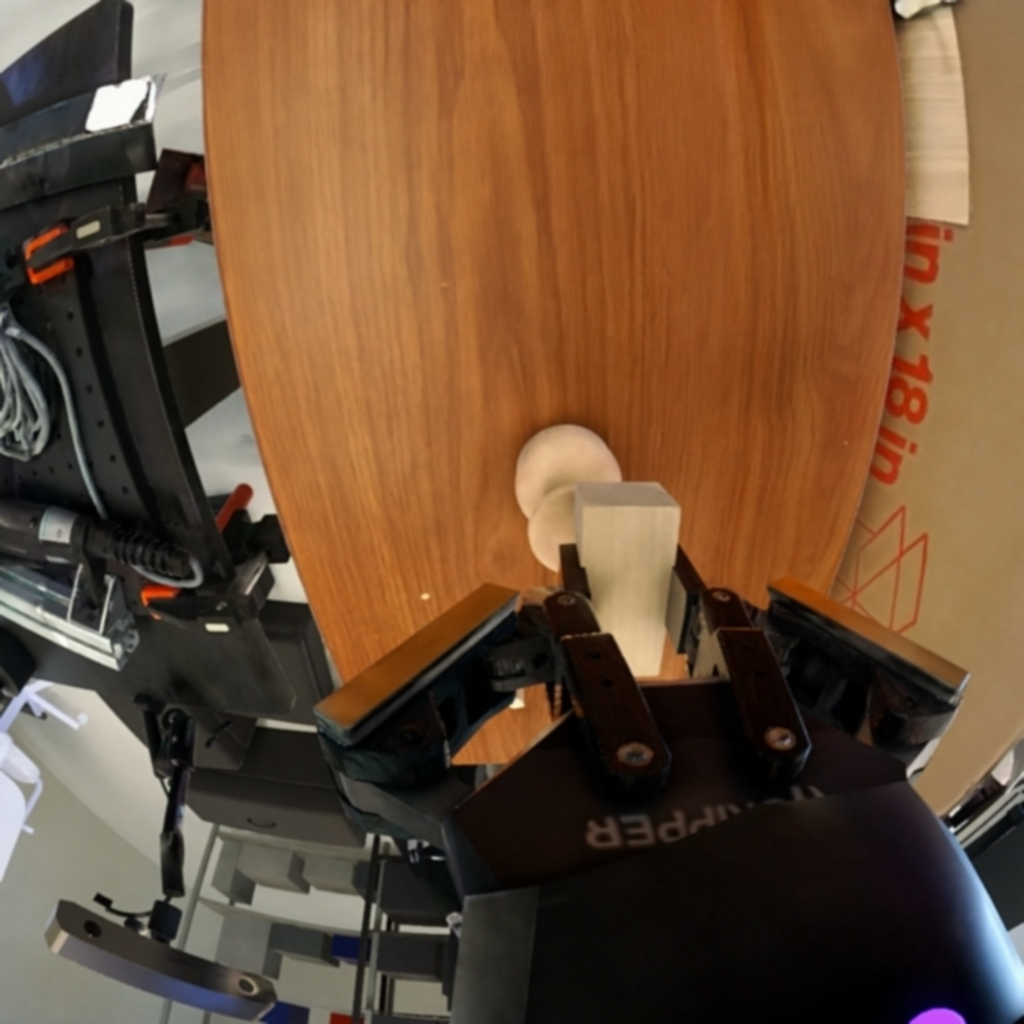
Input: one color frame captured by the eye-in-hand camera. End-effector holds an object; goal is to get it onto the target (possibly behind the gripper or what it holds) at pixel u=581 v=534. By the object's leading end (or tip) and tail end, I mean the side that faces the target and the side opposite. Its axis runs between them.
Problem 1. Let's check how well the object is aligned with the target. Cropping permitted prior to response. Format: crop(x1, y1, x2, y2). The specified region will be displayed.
crop(460, 430, 700, 670)
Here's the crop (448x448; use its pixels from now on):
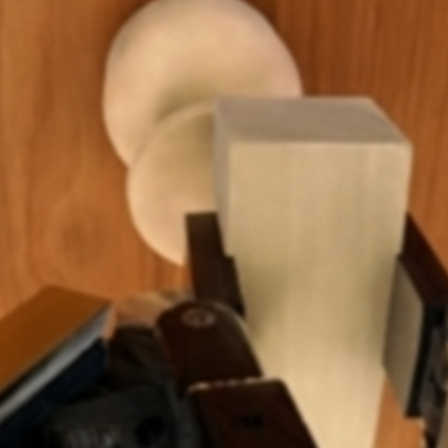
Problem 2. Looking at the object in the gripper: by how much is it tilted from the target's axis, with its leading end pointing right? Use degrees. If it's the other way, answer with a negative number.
0
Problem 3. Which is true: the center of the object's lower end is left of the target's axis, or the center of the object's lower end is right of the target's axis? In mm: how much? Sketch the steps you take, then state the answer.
Leading end at [284, 246], target at [226, 194]
Gap along the axis ≈ 15.8 mm
Pushed straight on, it lands at [270, 201]
Its miss has a component of 39.7 px right
Scale that way ≈ 4.82 px/mm
Offset = 39.7 / 4.82 = 8.2 mm
Answer: 8.2 mm right
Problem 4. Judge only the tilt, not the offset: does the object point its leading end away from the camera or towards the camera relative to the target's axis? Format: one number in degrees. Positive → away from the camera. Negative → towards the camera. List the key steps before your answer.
If it were straight, the object would be seen about 38° from end-on
It's seen about 26° from end-on
Its tail end leans 38 - 26 = 12° towards the camera, so its leading end points away from the camera
Answer: 12
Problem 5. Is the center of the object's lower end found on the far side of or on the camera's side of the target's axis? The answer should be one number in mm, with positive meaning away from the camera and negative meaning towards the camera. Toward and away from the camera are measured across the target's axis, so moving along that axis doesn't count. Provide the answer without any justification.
4.8
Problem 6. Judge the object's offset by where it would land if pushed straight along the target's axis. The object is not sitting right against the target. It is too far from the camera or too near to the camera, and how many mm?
Too far from the camera, by 4.8 mm.
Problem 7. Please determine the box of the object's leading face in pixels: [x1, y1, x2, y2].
[204, 95, 370, 379]
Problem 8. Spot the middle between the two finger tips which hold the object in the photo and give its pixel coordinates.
[292, 258]
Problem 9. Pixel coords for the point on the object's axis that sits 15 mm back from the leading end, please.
[295, 281]
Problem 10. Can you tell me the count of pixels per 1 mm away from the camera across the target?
4.0
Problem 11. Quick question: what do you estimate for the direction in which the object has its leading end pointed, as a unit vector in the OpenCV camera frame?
[0.05, -0.32, 0.95]
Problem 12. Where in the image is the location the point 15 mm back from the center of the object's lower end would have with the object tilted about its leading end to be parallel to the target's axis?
[299, 295]
